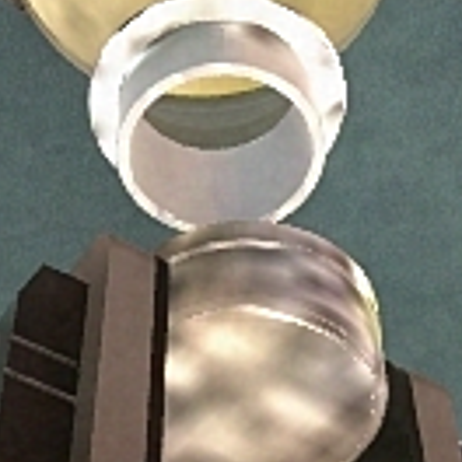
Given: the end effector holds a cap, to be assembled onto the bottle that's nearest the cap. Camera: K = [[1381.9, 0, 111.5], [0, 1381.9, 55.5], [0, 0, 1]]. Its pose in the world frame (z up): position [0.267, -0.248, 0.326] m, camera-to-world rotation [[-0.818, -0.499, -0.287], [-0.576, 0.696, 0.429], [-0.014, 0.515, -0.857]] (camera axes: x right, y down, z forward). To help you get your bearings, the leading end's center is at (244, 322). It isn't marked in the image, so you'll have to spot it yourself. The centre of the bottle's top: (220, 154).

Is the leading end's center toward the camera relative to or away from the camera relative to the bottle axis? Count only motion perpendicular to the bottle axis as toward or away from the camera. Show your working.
Leading end at (244, 322), bottle at (220, 154)
Gap along the axis ≈ 22.8 mm
Pushed straight on, it lands at (231, 193)
Its miss has a component of 40.0 px away from the camera
Scale that way ≈ 6.8 px/mm
Offset = 40.0 / 6.8 = 5.9 mm
Final answer: Away

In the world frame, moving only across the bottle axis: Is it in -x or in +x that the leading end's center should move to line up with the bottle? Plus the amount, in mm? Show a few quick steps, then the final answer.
Move right ≈ -0.8 mm, along [-0.74, -0.67, 0.00]
Move away from the camera ≈ -5.9 mm, along [-0.67, 0.74, 0.00]
x: -0.8 × -0.74 + -5.9 × -0.67 = 4.5 mm
Final answer: 4.5 mm +x

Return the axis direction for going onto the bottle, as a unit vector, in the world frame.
[0.00, 0.00, -1.00]

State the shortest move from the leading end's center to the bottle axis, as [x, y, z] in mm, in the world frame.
[4.5, -3.8, 0.0]

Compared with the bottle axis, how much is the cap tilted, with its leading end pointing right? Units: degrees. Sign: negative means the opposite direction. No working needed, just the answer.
1

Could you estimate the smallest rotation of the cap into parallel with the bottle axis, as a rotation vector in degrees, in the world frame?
[1, -1, 0]

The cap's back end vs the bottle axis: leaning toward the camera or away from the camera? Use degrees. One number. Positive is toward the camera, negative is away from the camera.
0
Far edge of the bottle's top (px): (229, 237)
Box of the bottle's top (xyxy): [115, 64, 325, 237]
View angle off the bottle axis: 35 degrees
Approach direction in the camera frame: [0.01, -0.52, 0.86]
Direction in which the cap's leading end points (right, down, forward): [0.04, -0.52, 0.85]
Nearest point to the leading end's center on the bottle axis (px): (232, 281)
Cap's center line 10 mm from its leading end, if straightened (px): (251, 390)
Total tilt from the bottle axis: 1 degree
